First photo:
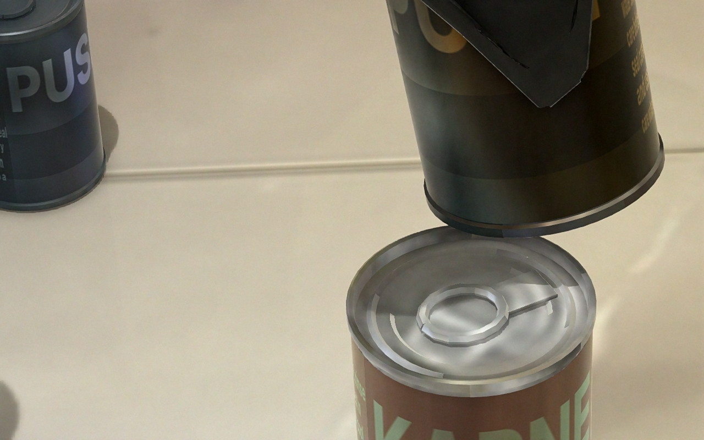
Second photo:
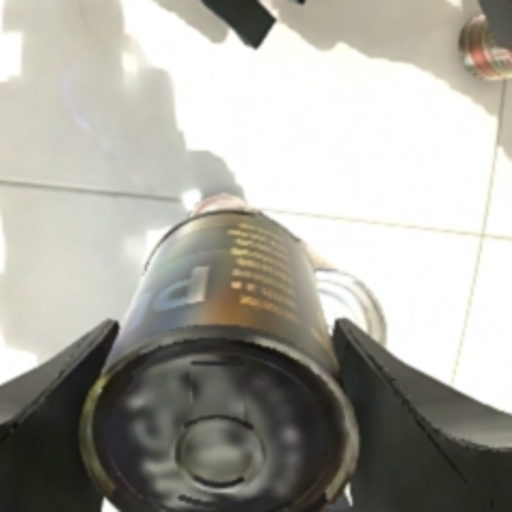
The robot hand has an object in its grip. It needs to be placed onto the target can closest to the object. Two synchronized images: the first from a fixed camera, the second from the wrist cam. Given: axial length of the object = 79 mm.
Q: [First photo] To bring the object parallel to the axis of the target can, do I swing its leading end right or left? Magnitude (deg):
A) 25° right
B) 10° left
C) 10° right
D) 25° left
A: B
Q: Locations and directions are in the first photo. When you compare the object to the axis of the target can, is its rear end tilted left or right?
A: left
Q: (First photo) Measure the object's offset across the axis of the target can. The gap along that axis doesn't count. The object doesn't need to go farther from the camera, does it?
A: No, it doesn't.
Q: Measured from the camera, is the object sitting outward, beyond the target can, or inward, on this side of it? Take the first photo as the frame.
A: Outward
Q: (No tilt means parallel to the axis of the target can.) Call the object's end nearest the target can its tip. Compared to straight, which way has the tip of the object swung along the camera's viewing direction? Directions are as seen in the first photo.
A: Toward the camera
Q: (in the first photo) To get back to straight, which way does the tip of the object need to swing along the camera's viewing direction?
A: Away from the camera
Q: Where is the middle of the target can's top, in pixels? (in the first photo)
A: [470, 300]
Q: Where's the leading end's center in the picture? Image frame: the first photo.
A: [544, 174]
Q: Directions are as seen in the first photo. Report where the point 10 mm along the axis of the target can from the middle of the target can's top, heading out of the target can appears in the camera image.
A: [470, 263]
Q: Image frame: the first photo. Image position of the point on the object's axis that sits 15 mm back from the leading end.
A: [533, 116]
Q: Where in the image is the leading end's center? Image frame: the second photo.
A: [229, 292]
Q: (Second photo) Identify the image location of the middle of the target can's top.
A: [313, 345]
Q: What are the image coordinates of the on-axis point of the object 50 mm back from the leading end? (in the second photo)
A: [224, 378]
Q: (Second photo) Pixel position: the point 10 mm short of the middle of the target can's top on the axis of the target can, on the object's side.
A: [322, 355]
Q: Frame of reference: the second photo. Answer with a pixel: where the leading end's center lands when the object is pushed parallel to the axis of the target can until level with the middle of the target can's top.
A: [226, 285]
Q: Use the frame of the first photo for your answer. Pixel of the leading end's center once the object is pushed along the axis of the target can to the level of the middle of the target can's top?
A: [544, 204]
